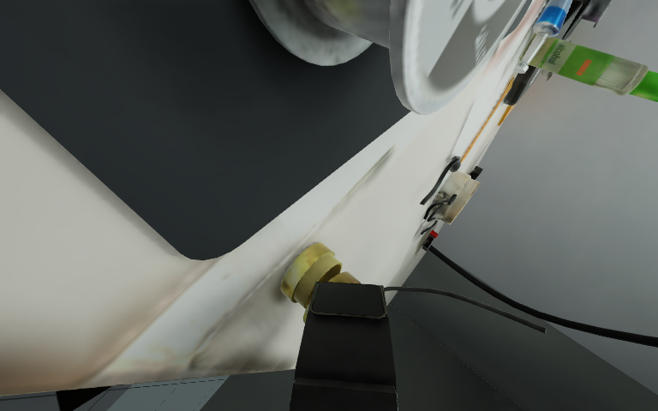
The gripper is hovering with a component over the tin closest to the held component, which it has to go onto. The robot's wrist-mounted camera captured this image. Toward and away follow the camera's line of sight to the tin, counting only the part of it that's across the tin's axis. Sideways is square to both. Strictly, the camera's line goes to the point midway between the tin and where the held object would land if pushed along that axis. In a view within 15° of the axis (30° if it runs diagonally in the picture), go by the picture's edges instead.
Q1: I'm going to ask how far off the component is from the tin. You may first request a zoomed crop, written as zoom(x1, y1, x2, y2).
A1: zoom(270, 250, 370, 350)
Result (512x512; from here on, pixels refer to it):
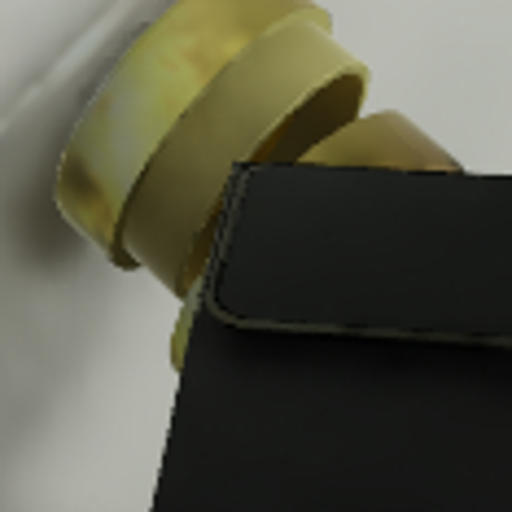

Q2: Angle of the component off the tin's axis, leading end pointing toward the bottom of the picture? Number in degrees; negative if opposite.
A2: -3

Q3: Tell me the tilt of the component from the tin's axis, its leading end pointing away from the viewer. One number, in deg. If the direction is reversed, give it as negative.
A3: 7

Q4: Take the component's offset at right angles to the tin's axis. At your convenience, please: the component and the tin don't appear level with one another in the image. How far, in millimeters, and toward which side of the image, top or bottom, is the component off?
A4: Toward the bottom, 3.0 mm

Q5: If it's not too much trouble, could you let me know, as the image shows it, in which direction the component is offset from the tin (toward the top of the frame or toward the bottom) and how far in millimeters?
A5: Toward the bottom of the frame, 3.0 mm

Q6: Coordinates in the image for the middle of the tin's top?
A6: x=278, y=182

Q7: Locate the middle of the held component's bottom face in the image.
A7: x=299, y=245

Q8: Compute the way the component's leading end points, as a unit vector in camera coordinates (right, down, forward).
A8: [-0.69, -0.51, 0.52]

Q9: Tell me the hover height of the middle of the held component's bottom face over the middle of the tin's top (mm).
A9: 5.0

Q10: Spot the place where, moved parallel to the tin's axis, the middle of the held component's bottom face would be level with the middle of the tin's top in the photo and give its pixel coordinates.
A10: x=257, y=209

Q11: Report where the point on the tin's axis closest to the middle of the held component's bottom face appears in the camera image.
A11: x=320, y=218

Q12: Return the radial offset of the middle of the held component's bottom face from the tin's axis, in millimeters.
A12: 3.0

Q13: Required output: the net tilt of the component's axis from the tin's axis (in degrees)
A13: 8
